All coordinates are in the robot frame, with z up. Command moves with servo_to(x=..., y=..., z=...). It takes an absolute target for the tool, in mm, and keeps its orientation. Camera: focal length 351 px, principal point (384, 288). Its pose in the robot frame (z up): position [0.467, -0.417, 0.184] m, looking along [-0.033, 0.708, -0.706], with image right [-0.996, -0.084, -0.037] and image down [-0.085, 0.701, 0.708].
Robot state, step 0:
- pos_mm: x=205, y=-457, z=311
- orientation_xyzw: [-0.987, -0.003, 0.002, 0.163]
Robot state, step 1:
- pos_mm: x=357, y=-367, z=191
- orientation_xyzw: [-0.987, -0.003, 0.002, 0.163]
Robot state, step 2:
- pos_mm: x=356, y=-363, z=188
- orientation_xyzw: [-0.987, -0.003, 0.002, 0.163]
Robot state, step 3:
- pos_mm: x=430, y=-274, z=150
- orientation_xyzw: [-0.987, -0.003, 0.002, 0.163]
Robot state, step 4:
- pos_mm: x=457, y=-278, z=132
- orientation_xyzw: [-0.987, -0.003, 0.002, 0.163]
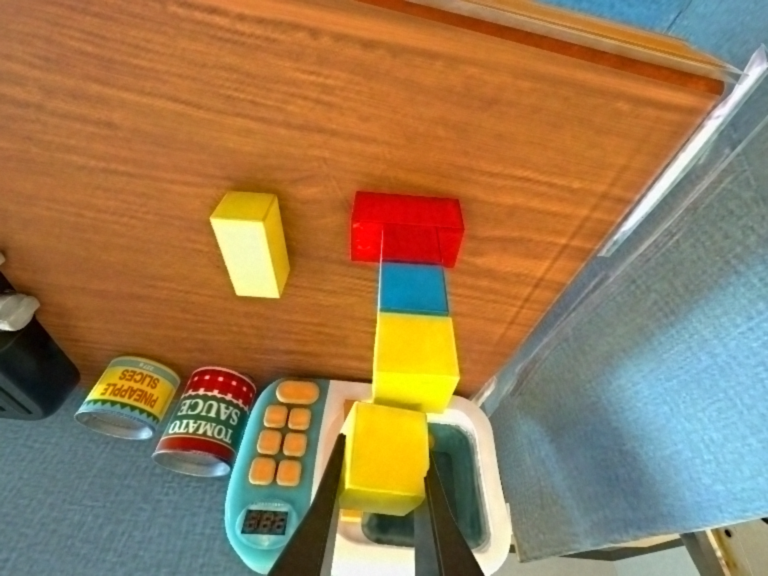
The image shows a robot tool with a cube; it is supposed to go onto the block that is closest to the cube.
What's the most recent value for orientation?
[-0.987, -0.003, 0.002, 0.163]
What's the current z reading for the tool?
132
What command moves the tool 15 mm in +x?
servo_to(x=472, y=-278, z=132)
